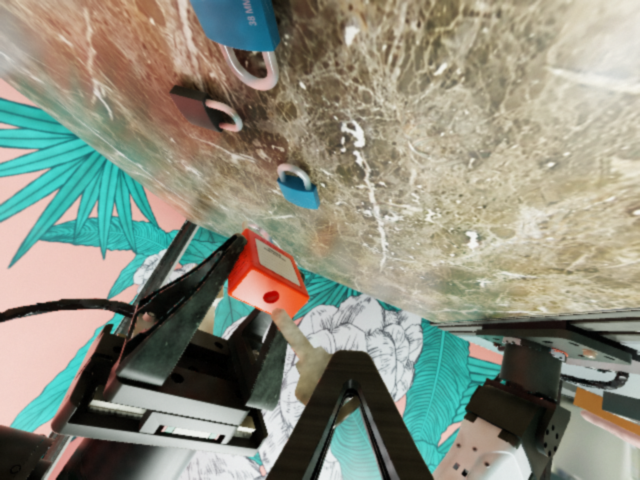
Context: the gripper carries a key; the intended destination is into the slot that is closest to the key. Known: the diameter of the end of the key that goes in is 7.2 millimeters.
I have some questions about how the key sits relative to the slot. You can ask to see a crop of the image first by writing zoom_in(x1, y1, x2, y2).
zoom_in(240, 260, 340, 360)
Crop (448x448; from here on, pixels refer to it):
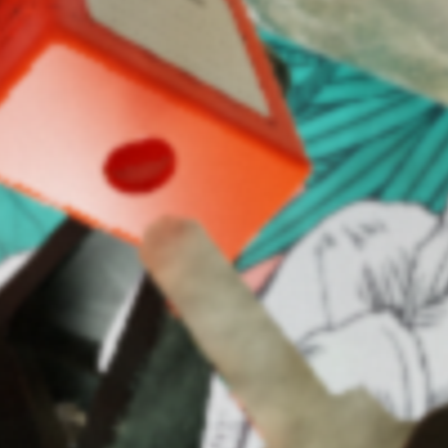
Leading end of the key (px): x=157, y=225
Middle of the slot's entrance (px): x=140, y=166
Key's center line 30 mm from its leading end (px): x=309, y=434
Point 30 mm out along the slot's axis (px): x=183, y=367
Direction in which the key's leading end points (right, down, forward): [-0.57, -0.44, 0.69]
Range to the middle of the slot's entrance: 14.1 cm
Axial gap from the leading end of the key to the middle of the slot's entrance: 10 mm
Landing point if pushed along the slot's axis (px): x=144, y=166

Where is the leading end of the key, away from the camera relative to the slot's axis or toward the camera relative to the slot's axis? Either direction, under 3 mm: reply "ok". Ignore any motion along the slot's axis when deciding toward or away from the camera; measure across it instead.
ok

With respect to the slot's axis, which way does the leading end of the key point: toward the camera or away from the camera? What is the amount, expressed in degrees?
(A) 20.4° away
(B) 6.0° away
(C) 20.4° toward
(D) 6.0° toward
D

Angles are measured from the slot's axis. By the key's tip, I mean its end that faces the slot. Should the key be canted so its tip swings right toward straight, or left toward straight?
Right

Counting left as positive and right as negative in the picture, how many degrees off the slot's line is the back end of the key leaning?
-17.7°
